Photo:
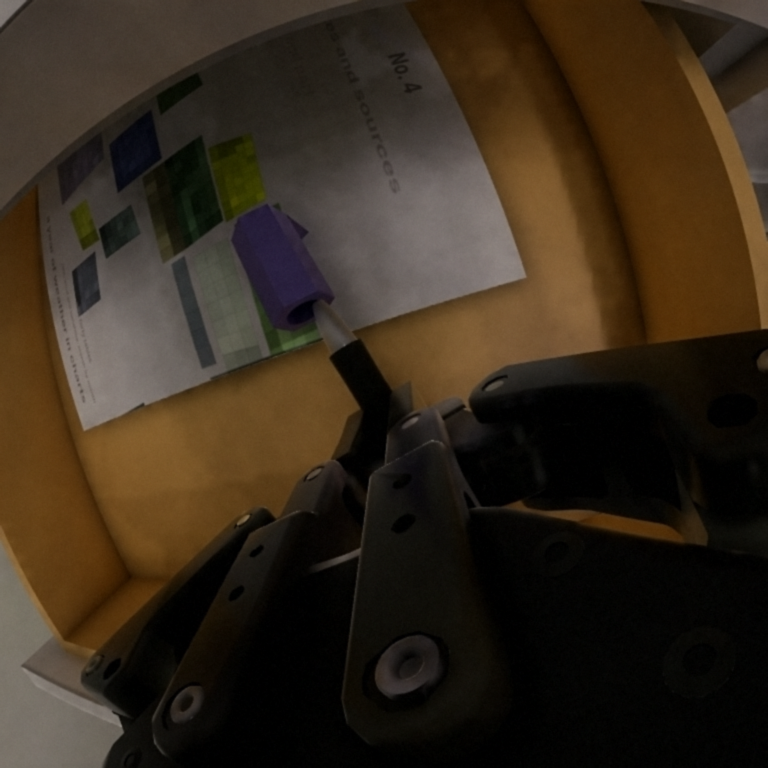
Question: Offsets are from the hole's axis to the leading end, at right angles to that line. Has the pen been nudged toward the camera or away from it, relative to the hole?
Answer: Toward it
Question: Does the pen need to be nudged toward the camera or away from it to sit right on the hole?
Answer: Away from it
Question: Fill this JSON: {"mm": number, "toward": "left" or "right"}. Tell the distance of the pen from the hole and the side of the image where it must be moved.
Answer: {"mm": 5, "toward": "left"}
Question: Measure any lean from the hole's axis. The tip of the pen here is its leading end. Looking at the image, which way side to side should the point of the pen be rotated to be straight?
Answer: Right
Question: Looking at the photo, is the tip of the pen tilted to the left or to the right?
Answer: To the left.
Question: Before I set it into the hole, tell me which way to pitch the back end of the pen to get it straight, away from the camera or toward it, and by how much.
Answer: Toward the camera by 13.7°
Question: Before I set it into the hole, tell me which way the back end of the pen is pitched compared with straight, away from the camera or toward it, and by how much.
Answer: Away from the camera by 13.7°
